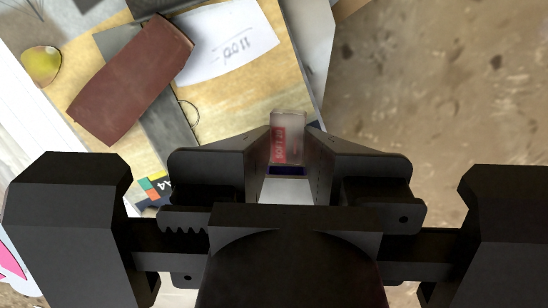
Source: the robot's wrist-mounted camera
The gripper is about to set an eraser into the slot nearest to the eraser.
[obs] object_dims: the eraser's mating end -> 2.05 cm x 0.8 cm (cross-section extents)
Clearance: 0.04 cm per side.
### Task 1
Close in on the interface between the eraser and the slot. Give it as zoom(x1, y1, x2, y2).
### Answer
zoom(240, 80, 360, 200)
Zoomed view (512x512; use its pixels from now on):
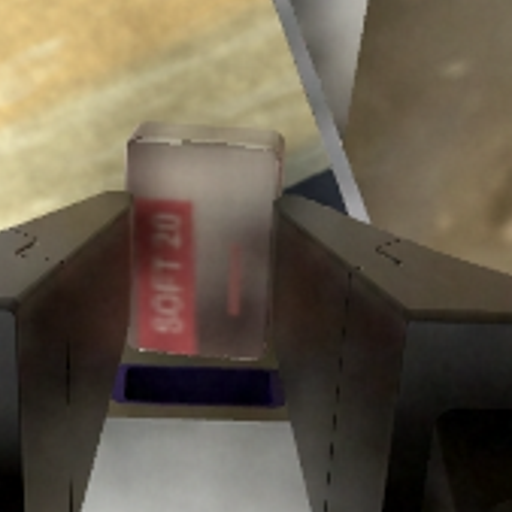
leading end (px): (198, 345)
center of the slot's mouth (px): (198, 385)
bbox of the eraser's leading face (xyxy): [124, 327, 271, 365]
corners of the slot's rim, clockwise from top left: (126, 366), (270, 370), (273, 405), (123, 400)
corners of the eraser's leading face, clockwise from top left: (134, 327), (271, 339), (266, 365), (124, 351)
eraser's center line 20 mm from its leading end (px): (203, 215)
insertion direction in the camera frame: [-0.02, 0.86, 0.52]
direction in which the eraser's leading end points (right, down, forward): [-0.02, 0.90, 0.44]
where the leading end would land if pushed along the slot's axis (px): (197, 385)

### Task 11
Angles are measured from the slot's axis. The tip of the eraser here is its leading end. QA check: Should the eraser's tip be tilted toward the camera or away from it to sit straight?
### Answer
The tip should be tilted 5° away from the camera.

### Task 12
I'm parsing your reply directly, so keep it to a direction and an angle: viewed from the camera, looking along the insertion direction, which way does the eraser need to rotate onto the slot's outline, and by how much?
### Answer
counterclockwise 8°

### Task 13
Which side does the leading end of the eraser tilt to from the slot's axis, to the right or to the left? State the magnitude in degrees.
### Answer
0°

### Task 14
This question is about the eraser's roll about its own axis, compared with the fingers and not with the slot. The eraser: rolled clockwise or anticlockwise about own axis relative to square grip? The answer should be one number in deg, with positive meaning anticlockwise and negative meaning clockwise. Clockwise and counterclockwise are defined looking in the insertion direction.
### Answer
-8
